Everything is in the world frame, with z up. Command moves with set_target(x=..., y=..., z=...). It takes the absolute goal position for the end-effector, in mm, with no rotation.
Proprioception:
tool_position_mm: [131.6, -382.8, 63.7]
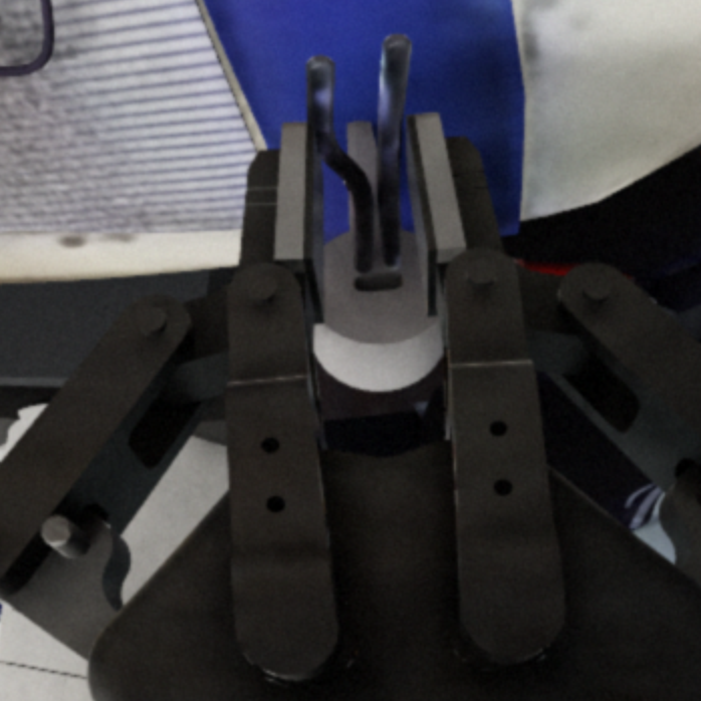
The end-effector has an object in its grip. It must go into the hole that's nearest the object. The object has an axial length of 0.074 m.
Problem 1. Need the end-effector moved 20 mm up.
set_target(x=131.6, y=-382.8, z=83.7)
